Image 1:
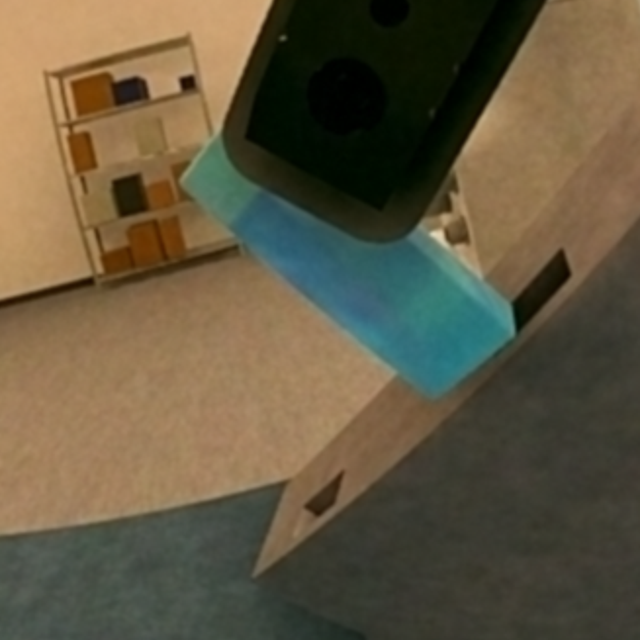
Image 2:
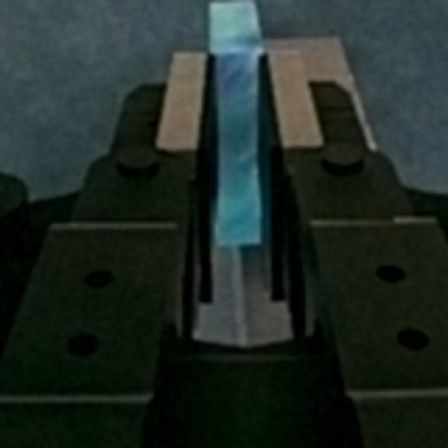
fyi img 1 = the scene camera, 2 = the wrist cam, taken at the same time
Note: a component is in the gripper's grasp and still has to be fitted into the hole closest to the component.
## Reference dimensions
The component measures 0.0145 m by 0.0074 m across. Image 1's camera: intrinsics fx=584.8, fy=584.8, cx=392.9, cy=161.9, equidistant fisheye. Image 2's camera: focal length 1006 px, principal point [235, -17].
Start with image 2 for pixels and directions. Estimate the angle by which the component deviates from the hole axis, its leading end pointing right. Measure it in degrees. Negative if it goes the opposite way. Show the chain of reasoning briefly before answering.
Leading end at [235, 216]
30 mm back along its center line: [235, 84]
If it were straight, that would be at [234, 71]
The difference has a component of 1.9 px right
At about 5.97 px/mm, that's 1.9 / 5.97 = 0.3 mm
Its rear end leans asin(0.3 / 30) = 1° that way, so its leading end points left
So: -1
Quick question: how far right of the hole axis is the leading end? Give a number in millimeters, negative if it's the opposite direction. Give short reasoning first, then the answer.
Leading end at [235, 216], hole at [285, 258]
Gap along the axis ≈ 4.2 mm
Pushed straight in, it lands at [235, 234]
Its miss has a component of 49.3 px left
Scale that way ≈ 5.55 px/mm
Offset = 49.3 / 5.55 = 8.9 mm
So: -8.9
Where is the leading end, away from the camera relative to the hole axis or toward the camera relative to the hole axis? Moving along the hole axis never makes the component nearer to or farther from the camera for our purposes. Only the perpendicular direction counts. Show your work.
Image 2: leading end at [235, 216], hole at [285, 258]
Image 1: leading end at [473, 354], hole at [528, 302]
Let g be the gap along the axis, d the offset away from image 2's camera, and s the offset to the right in image 2
s ≈ -8.9 mm
In image 2 it looks 7.1 mm out along the axis: 0.77 g + 0.64 d + 0.02 s = 7.1
In image 1 it looks 9.6 mm across the axis (down is positive): 0.9 d - 0.44 s = 9.6
Solving: g = 4.2 mm, d = 6.3 mm
So: Away
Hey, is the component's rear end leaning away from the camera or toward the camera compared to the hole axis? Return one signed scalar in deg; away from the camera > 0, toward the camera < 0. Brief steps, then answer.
If it were straight, the component would be seen about 52° from end-on
It's seen about 45° from end-on
Its rear end leans 52 - 45 = 7° toward the camera, so its leading end points away from the camera
So: -7
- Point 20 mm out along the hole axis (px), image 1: [412, 221]
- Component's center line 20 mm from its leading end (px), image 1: [357, 255]
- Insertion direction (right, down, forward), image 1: [0.81, 0.58, 0.06]
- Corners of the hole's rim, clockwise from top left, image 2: [255, 230], [305, 227], [316, 288], [263, 291]
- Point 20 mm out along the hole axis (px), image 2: [286, 163]
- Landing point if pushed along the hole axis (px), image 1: [498, 370]
